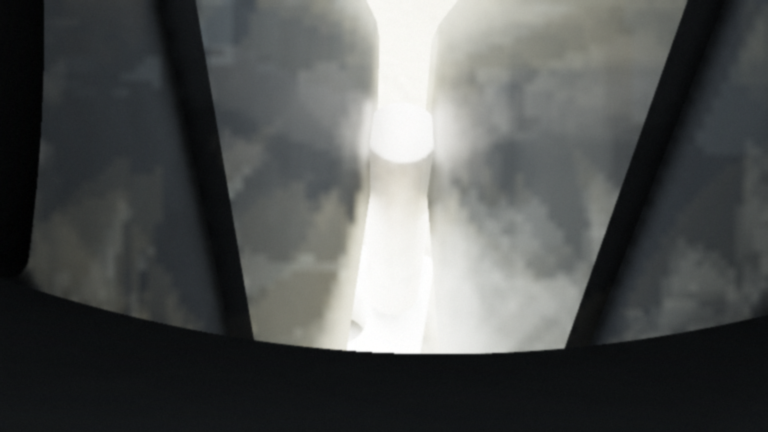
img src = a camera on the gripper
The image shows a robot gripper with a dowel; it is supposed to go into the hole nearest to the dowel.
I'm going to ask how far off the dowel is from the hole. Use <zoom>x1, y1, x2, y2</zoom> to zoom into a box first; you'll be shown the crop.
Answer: <zoom>260, 180, 510, 430</zoom>
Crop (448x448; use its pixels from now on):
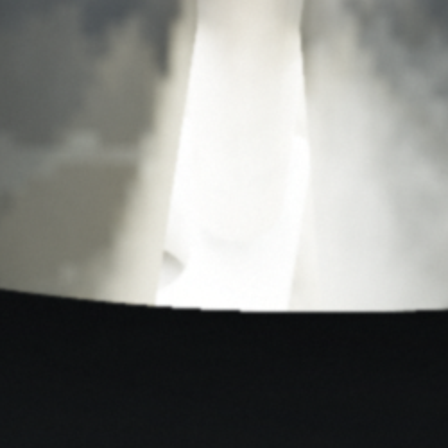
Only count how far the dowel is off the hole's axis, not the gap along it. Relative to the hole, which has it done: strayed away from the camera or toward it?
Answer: away
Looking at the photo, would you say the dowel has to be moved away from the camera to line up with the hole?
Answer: No
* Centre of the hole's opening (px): (140,241)
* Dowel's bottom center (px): (238,199)
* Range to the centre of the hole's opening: 14.1 cm
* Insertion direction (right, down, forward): [-0.02, 0.47, 0.88]
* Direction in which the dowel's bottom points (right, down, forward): [-0.01, 0.48, 0.88]
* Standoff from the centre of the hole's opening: 3.6 mm
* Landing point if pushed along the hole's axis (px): (237,213)
